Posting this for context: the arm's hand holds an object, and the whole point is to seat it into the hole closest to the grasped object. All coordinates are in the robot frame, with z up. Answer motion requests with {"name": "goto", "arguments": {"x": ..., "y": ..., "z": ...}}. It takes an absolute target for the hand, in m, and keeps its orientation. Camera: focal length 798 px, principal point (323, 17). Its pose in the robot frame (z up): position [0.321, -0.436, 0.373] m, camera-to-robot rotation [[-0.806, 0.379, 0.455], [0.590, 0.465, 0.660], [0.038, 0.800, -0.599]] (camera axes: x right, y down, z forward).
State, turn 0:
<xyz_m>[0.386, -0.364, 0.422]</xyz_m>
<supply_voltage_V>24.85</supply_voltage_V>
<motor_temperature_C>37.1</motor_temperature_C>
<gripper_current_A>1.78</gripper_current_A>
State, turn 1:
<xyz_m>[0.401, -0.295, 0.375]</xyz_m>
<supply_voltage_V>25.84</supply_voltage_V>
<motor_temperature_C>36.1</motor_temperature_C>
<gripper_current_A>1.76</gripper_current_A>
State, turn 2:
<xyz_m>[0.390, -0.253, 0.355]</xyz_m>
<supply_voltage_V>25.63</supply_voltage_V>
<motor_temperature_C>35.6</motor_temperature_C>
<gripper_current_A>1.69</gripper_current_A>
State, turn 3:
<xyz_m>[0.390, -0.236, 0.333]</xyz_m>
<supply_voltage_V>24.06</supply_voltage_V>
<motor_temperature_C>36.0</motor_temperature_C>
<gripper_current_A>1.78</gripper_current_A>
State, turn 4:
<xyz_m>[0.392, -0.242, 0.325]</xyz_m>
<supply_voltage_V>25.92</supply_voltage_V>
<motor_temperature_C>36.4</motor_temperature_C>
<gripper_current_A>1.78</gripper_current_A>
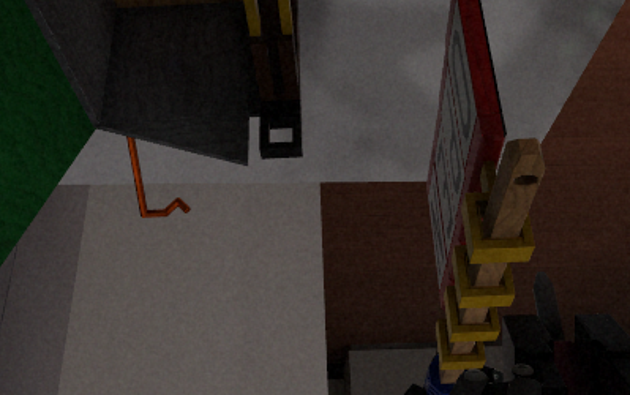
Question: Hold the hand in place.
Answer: {"name": "goto", "arguments": {"x": 0.392, "y": -0.242, "z": 0.325}}

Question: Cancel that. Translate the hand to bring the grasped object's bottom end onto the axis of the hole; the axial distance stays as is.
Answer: {"name": "goto", "arguments": {"x": 0.391, "y": -0.241, "z": 0.325}}

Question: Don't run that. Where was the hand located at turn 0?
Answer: [0.386, -0.364, 0.422]
